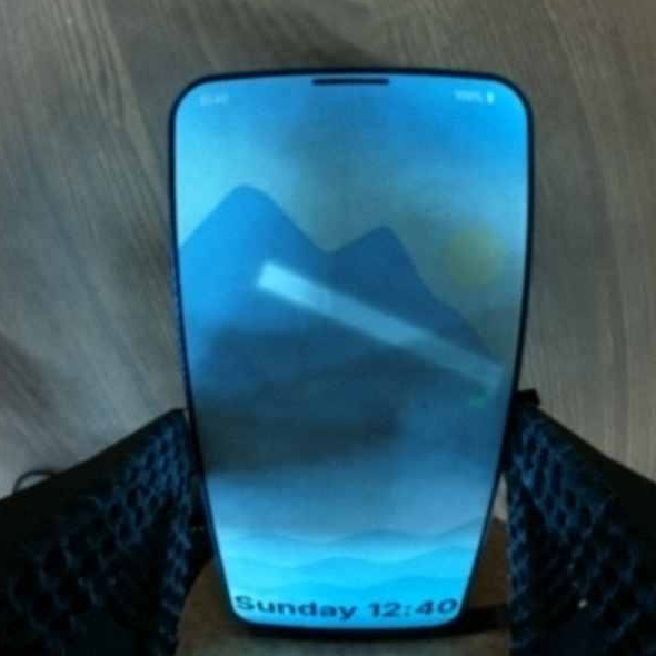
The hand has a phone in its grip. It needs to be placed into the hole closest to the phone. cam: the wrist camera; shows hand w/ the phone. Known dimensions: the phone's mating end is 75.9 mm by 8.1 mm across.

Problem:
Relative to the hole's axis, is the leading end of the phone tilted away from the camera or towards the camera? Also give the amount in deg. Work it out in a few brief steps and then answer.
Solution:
Leading end at x=345, y=622
50 mm back along its center line: x=348, y=521
If it were straight, that would be at x=349, y=537
The difference has a component of 16.3 px away from the camera
At about 2.84 px/mm, that's 16.3 / 2.84 = 5.7 mm
Its tail end leans asin(5.7 / 50) = 7° that way, so its leading end points towards the camera
So: Towards, 7°

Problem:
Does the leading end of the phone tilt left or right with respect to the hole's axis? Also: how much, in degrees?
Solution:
Right, 1°
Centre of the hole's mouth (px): x=387, y=628
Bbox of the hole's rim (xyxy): [272, 607, 498, 636]
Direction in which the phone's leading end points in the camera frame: [0.01, 0.98, 0.21]
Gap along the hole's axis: 4.1 mm
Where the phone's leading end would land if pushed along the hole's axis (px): x=345, y=627
